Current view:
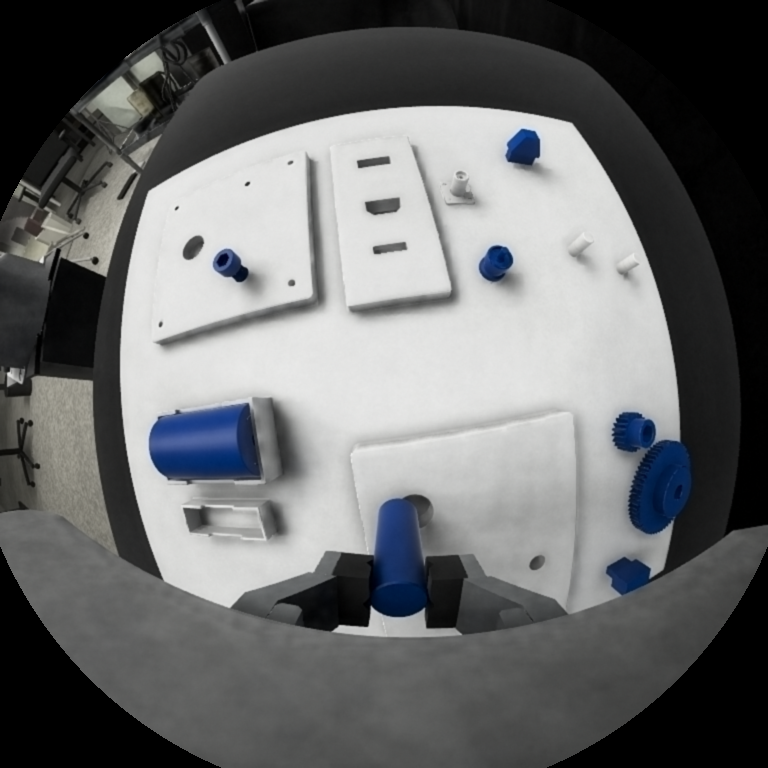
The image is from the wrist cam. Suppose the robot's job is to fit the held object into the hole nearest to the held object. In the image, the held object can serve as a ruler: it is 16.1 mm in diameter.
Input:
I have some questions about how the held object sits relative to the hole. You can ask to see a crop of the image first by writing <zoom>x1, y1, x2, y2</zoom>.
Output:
<zoom>330, 460, 490, 620</zoom>
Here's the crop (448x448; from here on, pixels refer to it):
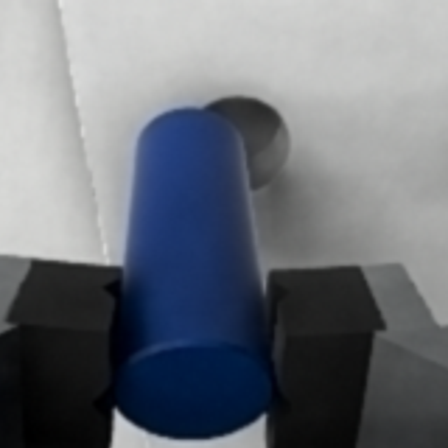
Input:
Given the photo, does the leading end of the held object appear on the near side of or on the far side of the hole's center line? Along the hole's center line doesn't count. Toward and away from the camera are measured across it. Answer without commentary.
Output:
near side
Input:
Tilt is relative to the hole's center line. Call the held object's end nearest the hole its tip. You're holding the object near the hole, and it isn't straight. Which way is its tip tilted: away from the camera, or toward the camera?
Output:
toward
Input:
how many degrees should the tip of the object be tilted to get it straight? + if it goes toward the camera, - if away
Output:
-9°
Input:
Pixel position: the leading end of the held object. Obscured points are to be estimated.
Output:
(189,152)
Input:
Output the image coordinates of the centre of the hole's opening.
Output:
(236,147)
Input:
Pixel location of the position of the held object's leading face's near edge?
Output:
(186,106)
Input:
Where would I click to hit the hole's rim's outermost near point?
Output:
(233,97)
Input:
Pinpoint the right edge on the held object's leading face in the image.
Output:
(243,148)
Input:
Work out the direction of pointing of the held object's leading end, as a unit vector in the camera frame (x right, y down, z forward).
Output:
[0.03, -0.09, 1.00]
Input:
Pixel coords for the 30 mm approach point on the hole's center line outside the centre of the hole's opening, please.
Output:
(248,237)
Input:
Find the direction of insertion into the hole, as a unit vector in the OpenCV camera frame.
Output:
[0.05, 0.06, 1.00]
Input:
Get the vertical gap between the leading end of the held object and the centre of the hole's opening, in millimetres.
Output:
6 mm
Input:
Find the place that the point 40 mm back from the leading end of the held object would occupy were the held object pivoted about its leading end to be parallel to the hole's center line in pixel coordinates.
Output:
(186,295)
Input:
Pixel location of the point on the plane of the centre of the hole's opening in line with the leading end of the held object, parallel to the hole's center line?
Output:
(189,138)
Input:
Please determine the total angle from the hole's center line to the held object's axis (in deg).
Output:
9°
